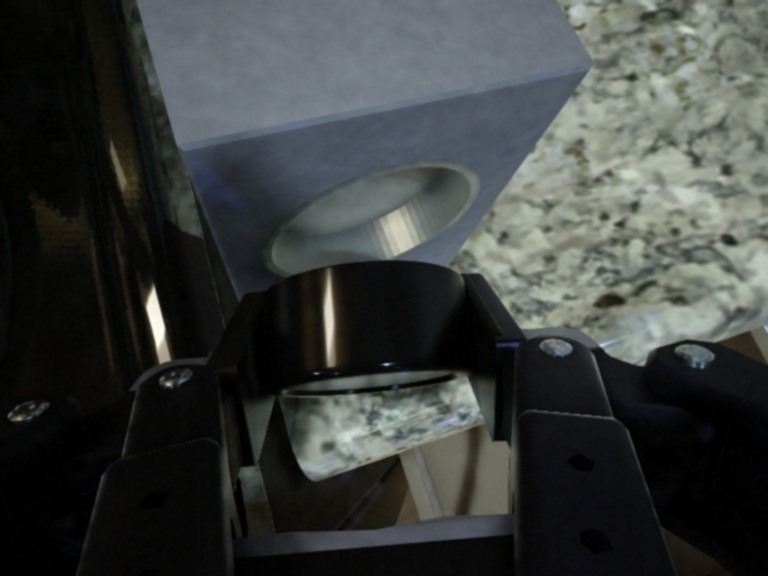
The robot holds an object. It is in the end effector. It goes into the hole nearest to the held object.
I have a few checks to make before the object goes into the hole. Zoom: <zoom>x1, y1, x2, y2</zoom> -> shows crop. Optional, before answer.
<zoom>140, 50, 560, 470</zoom>
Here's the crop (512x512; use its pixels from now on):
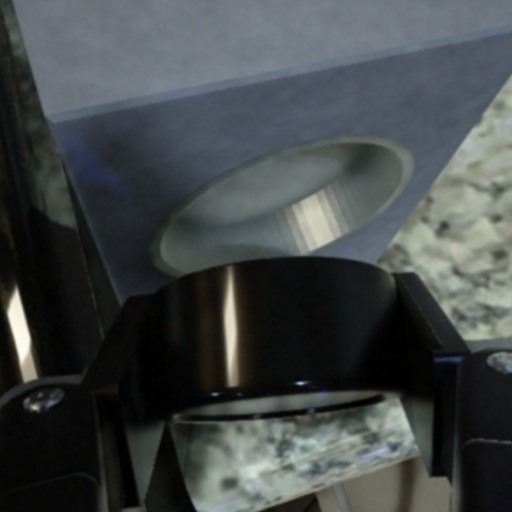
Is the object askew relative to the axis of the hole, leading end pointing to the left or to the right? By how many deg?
15° right
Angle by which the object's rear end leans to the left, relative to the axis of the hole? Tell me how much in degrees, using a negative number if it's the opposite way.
15
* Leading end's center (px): (273, 296)
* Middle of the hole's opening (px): (285, 218)
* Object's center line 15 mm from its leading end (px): (280, 375)
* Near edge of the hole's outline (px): (267, 158)
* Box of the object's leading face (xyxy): [150, 255, 393, 325]
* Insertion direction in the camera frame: [-0.34, -0.90, 0.27]
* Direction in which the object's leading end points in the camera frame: [-0.10, -0.95, 0.28]
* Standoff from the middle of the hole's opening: 14.4 mm
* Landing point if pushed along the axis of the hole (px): (249, 230)
